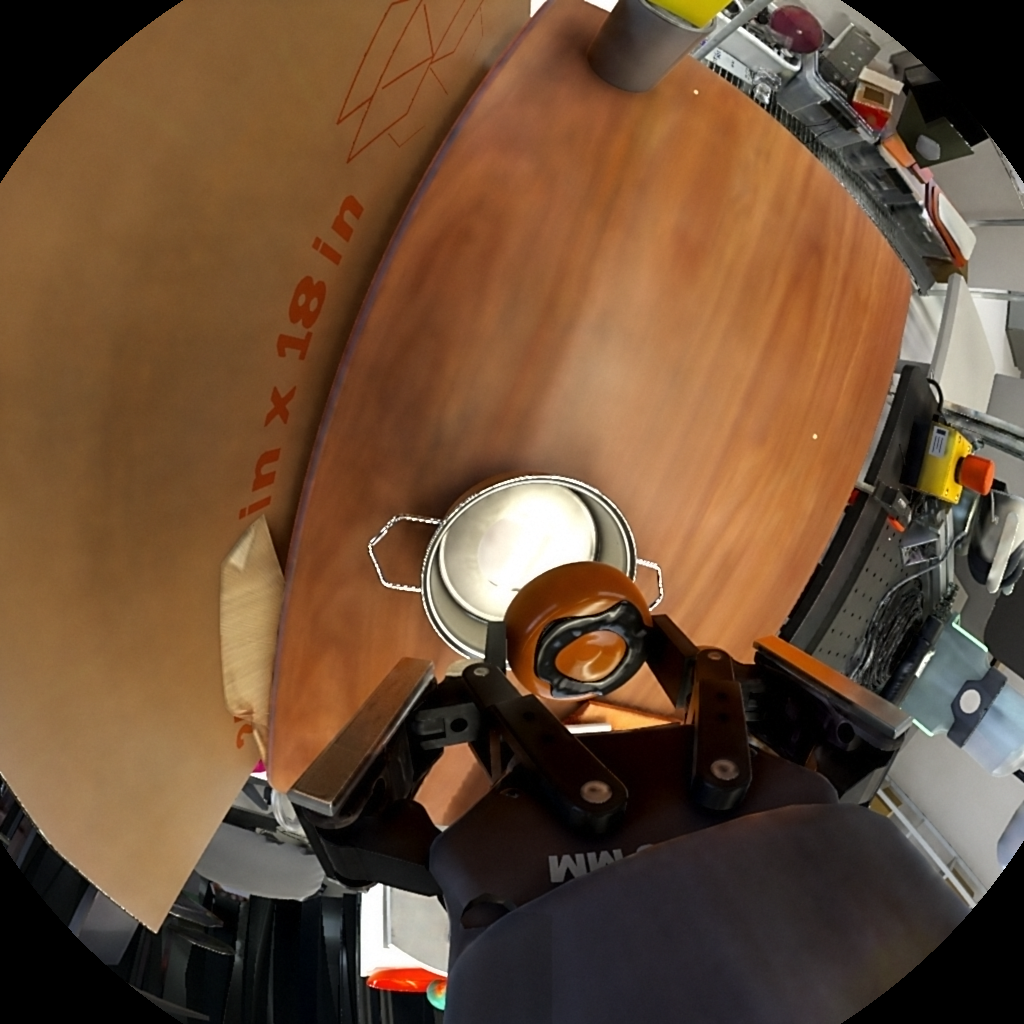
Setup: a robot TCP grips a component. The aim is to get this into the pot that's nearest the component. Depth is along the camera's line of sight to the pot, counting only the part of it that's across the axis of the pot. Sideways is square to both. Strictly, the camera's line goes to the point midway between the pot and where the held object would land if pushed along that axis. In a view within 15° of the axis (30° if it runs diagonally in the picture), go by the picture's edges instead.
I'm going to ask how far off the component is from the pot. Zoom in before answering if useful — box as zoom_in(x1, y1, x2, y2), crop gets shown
zoom_in(340, 360, 720, 740)
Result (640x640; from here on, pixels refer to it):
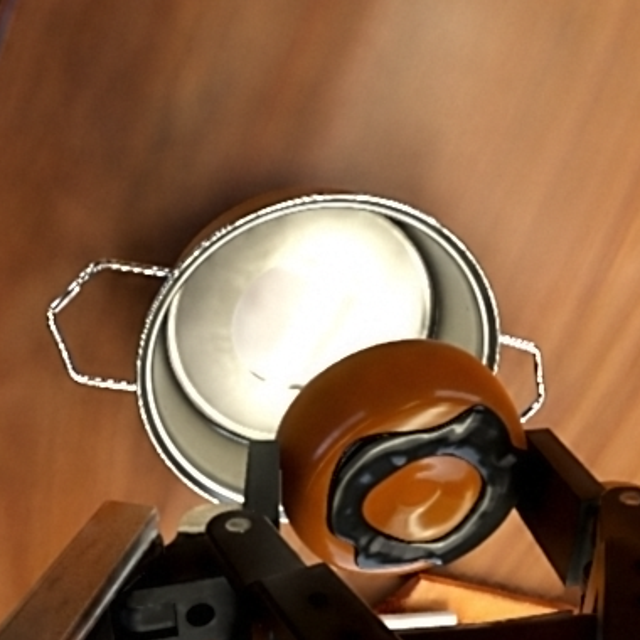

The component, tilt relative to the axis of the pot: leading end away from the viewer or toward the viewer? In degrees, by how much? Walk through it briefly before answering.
If it were straight, the component would be seen about 39° from end-on
It's seen about 43° from end-on
Its rear end leans 43 - 39 = 4° away from the viewer, so its leading end points toward the viewer
Answer: toward, 4°

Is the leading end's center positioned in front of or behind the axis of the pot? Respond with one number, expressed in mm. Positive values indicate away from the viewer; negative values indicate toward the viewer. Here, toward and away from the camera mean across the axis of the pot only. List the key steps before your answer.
Leading end at (386, 433), pot at (326, 378)
Gap along the axis ≈ 15.7 mm
Pushed straight in, it lands at (370, 401)
Its miss has a component of 39.6 px away from the viewer
Scale that way ≈ 3.11 px/mm
Offset = 39.6 / 3.11 = 12.7 mm
Answer: 12.7
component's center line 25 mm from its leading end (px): (418, 500)
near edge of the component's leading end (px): (348, 349)
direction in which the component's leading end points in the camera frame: [-0.18, -0.40, 0.90]
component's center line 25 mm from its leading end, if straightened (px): (418, 494)
